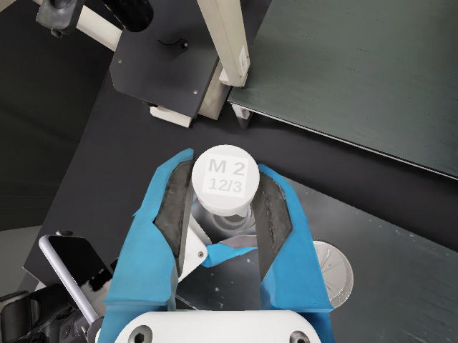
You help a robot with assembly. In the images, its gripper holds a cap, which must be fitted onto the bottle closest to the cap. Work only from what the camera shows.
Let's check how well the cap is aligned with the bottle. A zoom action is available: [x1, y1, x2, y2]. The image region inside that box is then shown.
[160, 110, 330, 280]
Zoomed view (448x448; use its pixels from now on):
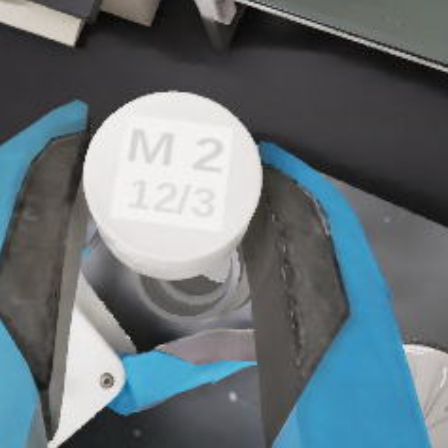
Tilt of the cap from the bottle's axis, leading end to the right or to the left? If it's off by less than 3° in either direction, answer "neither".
left
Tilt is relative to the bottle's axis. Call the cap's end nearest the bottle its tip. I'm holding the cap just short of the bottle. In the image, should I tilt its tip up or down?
Up
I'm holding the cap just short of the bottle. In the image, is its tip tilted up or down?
Down
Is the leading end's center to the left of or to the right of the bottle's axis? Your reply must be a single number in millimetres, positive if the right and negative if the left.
2
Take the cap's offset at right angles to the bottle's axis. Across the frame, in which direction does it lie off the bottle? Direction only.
right
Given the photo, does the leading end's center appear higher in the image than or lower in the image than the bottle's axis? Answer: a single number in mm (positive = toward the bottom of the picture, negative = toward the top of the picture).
-21
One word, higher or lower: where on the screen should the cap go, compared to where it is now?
lower
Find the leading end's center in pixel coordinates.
(172,200)
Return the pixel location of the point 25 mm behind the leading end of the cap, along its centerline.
(172,173)
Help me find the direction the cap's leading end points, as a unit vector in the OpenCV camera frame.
[-0.02, 0.31, 0.95]
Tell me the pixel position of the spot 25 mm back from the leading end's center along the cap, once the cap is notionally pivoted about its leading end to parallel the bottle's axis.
(151,198)
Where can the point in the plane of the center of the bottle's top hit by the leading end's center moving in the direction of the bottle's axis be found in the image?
(191,203)
